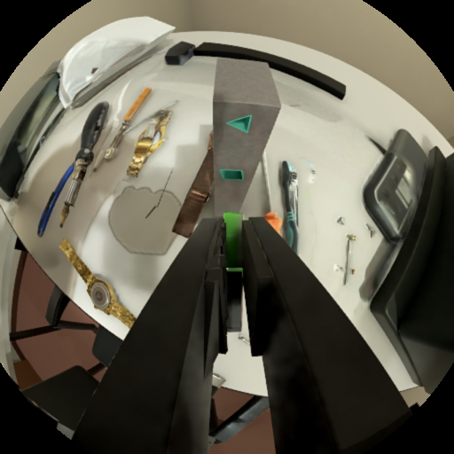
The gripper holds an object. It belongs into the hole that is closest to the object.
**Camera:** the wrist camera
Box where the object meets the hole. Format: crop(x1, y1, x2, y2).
crop(140, 140, 330, 330)
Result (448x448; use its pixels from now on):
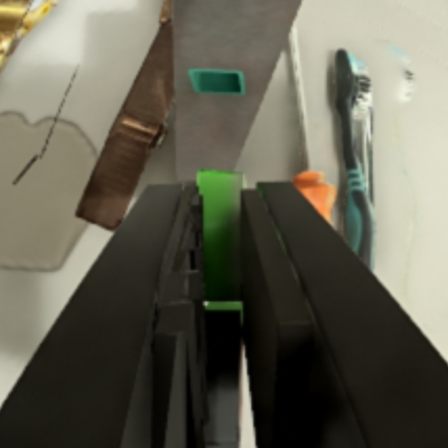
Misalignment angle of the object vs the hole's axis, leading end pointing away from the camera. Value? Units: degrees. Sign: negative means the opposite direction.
0.3
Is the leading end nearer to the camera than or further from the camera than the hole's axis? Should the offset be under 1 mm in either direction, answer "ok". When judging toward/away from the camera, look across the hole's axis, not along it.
nearer
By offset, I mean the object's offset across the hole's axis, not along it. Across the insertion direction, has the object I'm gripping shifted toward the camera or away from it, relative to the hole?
It has shifted toward the camera.
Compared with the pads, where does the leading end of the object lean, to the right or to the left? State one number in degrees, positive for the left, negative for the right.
-2.0
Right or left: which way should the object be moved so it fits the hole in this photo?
left
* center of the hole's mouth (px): (218, 82)
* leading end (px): (222, 172)
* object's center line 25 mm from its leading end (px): (222, 299)
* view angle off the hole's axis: 61.2 degrees
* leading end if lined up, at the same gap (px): (218, 182)
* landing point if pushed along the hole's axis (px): (222, 67)
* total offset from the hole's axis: 7.0 mm
